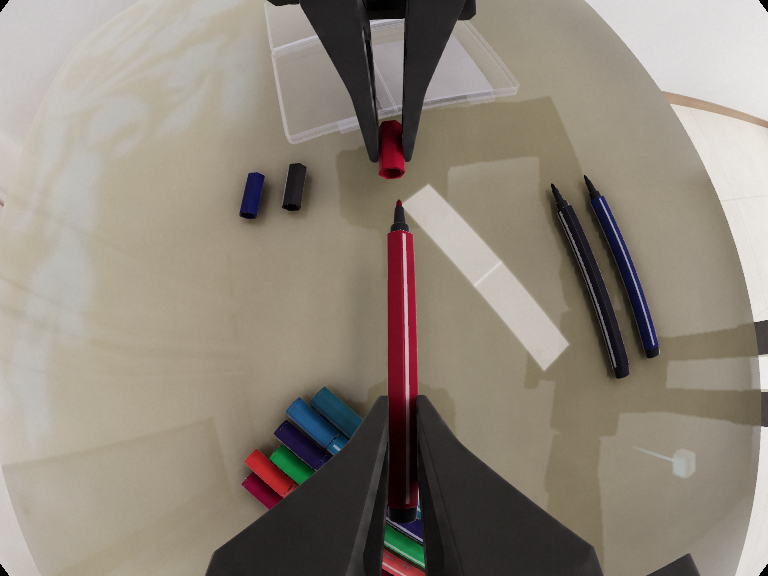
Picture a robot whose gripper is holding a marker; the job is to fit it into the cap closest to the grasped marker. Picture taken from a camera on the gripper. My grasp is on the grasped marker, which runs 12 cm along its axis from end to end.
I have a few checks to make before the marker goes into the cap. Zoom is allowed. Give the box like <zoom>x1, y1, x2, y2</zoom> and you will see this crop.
<zoom>330, 140, 470, 280</zoom>
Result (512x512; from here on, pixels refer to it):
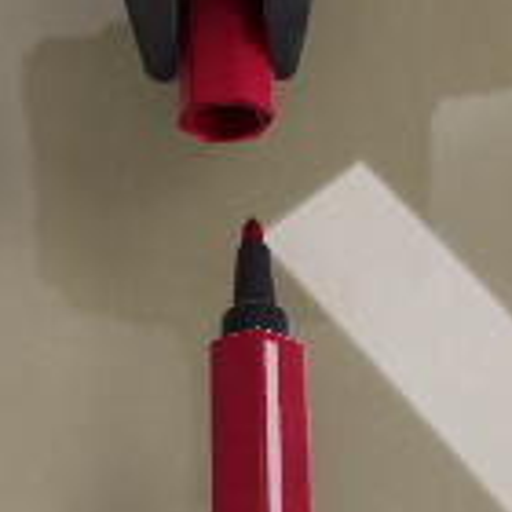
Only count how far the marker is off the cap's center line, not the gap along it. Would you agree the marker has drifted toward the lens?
Yes
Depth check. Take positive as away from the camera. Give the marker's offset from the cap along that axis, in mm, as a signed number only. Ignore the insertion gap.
-2
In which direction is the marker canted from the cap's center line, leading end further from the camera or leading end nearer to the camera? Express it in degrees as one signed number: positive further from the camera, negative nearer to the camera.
10
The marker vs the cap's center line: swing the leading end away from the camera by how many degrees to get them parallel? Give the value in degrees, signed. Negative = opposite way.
-10
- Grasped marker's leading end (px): [252, 217]
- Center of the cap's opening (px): [225, 122]
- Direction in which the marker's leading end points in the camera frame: [0.00, -0.94, 0.34]
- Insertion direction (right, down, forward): [-0.01, -0.98, 0.18]
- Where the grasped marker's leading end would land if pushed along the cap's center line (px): [249, 112]
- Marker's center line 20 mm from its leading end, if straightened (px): [255, 386]
